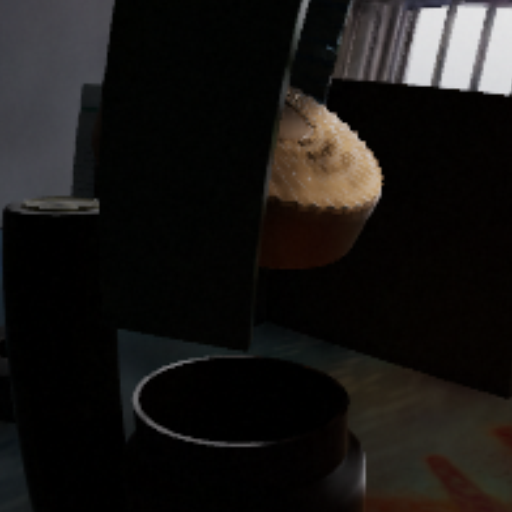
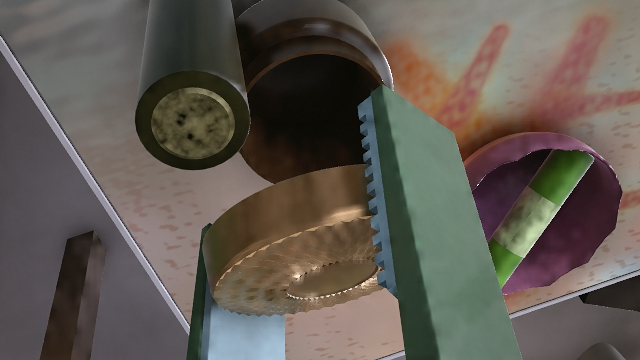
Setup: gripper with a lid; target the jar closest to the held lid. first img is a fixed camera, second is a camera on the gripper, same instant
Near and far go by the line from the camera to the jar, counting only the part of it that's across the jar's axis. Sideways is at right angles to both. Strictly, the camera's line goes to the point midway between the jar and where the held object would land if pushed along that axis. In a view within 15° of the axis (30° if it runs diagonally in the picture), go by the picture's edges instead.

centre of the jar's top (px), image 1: [240, 394]
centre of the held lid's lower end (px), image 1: [228, 173]
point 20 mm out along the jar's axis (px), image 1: [242, 297]
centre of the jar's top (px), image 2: [314, 124]
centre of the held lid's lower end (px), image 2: [318, 225]
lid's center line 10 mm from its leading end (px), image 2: [329, 264]
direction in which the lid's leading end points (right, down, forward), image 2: [-0.25, -0.86, 0.45]
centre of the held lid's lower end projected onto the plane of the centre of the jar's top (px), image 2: [293, 132]
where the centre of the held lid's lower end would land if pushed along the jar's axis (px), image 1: [219, 403]

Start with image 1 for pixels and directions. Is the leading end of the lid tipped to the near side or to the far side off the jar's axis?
far side

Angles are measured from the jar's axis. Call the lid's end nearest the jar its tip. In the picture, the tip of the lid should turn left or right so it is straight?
right

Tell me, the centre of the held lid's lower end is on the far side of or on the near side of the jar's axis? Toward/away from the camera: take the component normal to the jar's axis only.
near side
